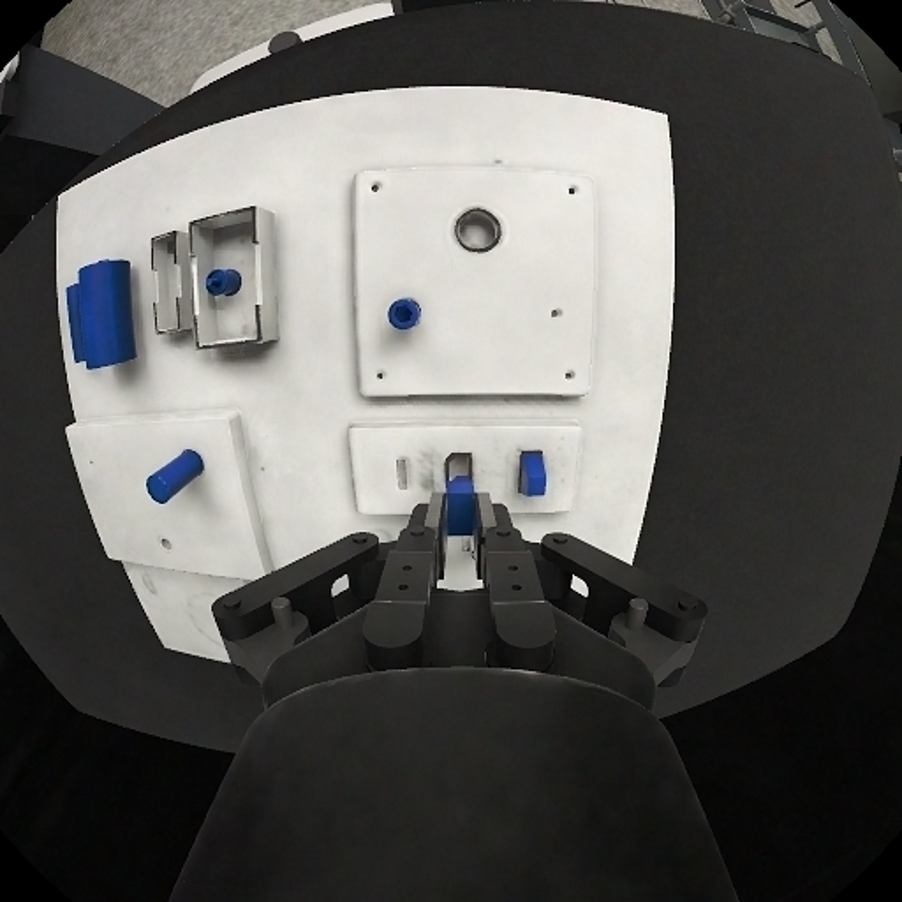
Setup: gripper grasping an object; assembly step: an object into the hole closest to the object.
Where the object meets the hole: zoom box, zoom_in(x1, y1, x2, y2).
zoom_in(370, 400, 550, 580)
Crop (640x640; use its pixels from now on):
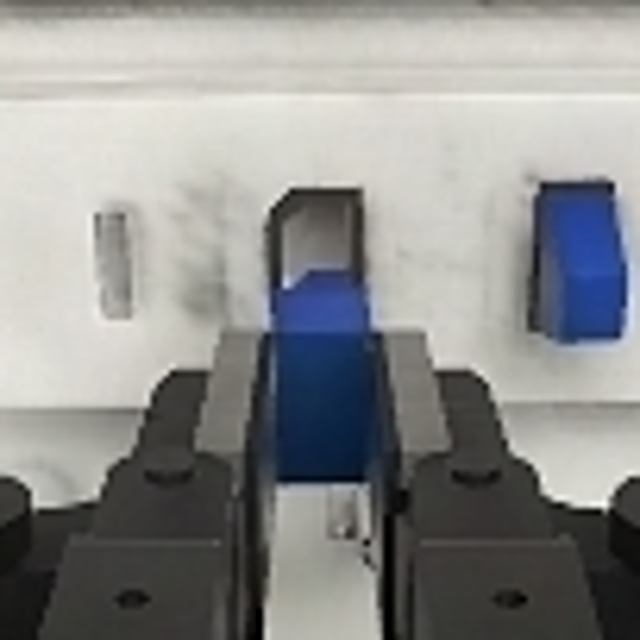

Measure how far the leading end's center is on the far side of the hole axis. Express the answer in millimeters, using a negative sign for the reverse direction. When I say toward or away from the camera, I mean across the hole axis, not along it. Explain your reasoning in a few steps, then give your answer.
Leading end at (317, 329), hole at (315, 263)
Gap along the axis ≈ 9.9 mm
Pushed straight in, it lands at (316, 297)
Its miss has a component of 34.4 px further from the camera
Scale that way ≈ 6.34 px/mm
Offset = 34.4 / 6.34 = 5.4 mm
=> 5.4

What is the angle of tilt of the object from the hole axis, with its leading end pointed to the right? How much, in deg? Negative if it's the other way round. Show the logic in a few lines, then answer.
Leading end at (317, 329)
20 mm back along its center line: (321, 392)
If it were straight, that would be at (319, 401)
The difference has a component of 2.2 px to the right
At about 8.02 px/mm, that's 2.2 / 8.02 = 0.3 mm
Its rear end leans asin(0.3 / 20) = 1° that way, so its leading end points to the left
=> -1
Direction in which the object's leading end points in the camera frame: [-0.01, -0.30, 0.95]
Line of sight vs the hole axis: 24°
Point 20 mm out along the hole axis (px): (317, 327)
